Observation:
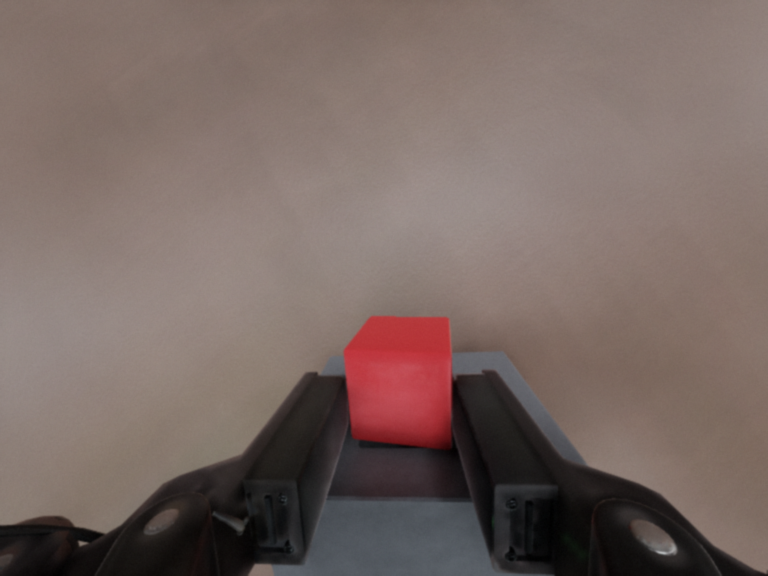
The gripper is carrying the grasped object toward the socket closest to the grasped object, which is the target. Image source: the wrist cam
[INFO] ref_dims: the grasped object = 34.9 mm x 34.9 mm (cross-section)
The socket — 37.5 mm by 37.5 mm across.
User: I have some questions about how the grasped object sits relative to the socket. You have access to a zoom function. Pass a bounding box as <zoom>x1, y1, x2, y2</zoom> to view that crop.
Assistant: <zoom>290, 310, 490, 510</zoom>
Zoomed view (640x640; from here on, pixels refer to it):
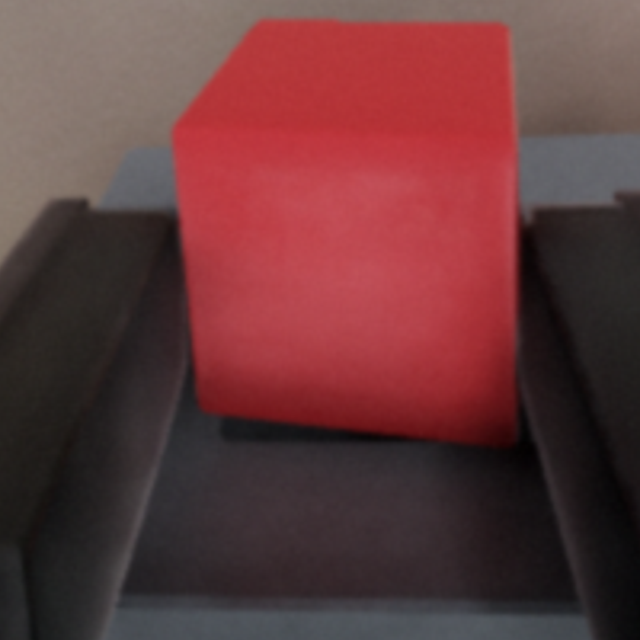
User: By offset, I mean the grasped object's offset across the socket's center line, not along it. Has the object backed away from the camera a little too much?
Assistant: No
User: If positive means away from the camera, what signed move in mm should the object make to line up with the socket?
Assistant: +2.3 mm
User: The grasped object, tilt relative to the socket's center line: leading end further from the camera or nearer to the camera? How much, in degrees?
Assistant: Nearer, 2 degrees
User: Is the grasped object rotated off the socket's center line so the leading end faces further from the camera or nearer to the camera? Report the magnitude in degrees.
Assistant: Nearer, 2 degrees
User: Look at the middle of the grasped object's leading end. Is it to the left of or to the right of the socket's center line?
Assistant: Left
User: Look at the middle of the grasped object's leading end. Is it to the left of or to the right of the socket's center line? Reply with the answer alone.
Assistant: Left
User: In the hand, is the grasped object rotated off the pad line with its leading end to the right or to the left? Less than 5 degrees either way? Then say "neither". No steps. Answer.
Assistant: neither
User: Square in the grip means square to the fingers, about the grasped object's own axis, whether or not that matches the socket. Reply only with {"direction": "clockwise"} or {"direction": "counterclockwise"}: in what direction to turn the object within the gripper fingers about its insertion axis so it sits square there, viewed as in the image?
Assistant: {"direction": "counterclockwise"}
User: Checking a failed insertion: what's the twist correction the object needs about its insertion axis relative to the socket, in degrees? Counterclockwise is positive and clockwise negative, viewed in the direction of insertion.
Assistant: 8°
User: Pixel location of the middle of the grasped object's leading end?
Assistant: [372, 327]
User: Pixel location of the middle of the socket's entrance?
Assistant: [385, 320]
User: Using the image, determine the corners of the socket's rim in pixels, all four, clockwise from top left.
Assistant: [257, 235], [510, 230], [569, 441], [217, 442]
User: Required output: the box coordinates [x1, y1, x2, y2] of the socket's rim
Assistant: [217, 230, 569, 442]
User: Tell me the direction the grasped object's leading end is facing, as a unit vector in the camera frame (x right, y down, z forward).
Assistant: [0.06, 0.98, 0.21]
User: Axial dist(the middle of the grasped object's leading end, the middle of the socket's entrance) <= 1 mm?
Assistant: Yes
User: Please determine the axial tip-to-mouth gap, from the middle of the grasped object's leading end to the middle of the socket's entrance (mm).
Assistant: 0.8 mm
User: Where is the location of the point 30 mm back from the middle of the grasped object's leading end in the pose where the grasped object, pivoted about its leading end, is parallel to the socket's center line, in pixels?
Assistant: [359, 109]
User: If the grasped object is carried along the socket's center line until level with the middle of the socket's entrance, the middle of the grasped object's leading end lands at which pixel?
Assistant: [372, 333]
